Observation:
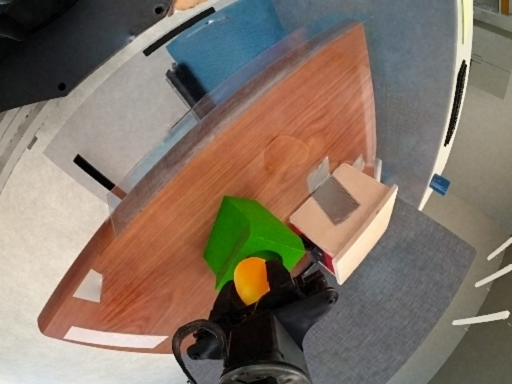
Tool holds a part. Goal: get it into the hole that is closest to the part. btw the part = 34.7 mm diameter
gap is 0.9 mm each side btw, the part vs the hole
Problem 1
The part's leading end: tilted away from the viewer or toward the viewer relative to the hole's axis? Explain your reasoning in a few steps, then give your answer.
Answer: If it were straight, the part would be seen about 50° from end-on
It's seen about 25° from end-on
Its rear end leans 50 - 25 = 25° toward the viewer, so its leading end points away from the viewer
So: Away

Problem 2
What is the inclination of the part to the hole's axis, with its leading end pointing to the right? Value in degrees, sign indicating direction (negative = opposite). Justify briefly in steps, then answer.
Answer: Leading end at (254, 275)
30 mm back along its center line: (253, 291)
If it were straight, that would be at (256, 303)
The difference has a component of 1.0 px to the left
At about 1.3 px/mm, that's 1.0 / 1.3 = 0.8 mm
Its rear end leans asin(0.8 / 30) = 2° that way, so its leading end points to the right
So: 2

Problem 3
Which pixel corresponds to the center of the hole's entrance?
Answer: (263, 264)

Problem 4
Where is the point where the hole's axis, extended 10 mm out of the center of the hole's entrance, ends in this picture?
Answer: (264, 272)

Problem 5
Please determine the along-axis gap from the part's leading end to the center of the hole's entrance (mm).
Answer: 11.1 mm

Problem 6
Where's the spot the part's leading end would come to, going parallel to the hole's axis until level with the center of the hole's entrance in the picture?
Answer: (253, 266)

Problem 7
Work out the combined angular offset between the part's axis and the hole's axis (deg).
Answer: 26°
